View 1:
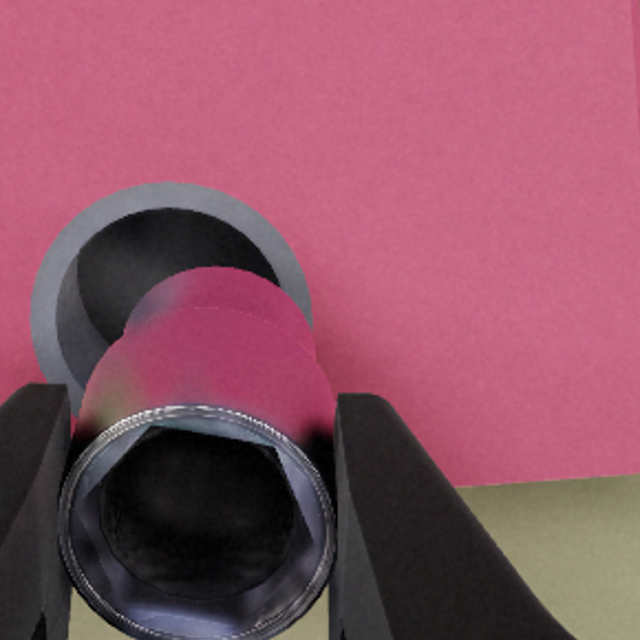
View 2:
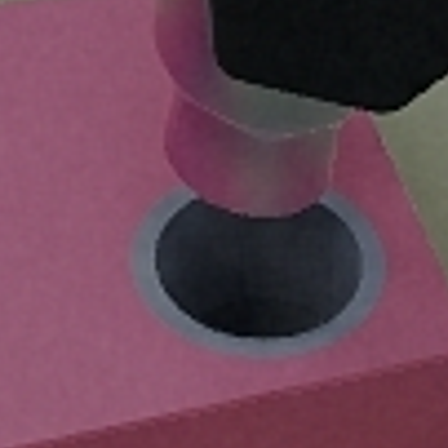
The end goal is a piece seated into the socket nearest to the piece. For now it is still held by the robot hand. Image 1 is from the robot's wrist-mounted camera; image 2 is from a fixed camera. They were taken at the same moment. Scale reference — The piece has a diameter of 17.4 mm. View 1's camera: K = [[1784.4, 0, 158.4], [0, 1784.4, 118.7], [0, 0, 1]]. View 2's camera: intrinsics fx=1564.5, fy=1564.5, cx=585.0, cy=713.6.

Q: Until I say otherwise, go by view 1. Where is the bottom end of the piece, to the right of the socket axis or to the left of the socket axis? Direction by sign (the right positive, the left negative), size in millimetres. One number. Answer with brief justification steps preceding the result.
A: Leading end at (218,354), socket at (170,320)
Gap along the axis ≈ 8.2 mm
Pushed straight in, it lands at (221,323)
Its miss has a component of 51.2 px to the right
Scale that way ≈ 12.78 px/mm
Offset = 51.2 / 12.78 = 4.0 mm
Answer: 4.0

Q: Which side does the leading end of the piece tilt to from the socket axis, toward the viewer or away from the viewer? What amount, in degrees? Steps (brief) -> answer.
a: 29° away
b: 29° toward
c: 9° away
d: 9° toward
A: Leading end at (218,354)
20 mm back along its center line: (200,493)
If it were straight, that would be at (206,448)
The difference has a component of 47.0 px away from the viewer
At about 15.14 px/mm, that's 47.0 / 15.14 = 3.1 mm
Its back end leans asin(3.1 / 20) = 9° that way, so its leading end points toward the viewer
Answer: d
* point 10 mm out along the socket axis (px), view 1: (161,358)
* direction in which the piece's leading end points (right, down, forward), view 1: [0.09, -0.31, 0.95]
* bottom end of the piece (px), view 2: (249,155)
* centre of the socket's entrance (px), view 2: (259,260)
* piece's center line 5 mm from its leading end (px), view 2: (256,109)
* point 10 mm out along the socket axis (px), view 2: (256,174)
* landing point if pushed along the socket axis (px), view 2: (252,226)

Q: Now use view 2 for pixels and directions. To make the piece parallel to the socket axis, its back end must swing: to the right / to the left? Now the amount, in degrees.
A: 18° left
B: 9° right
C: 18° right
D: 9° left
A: D

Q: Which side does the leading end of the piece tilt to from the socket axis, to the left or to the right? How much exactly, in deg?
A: left, 9°
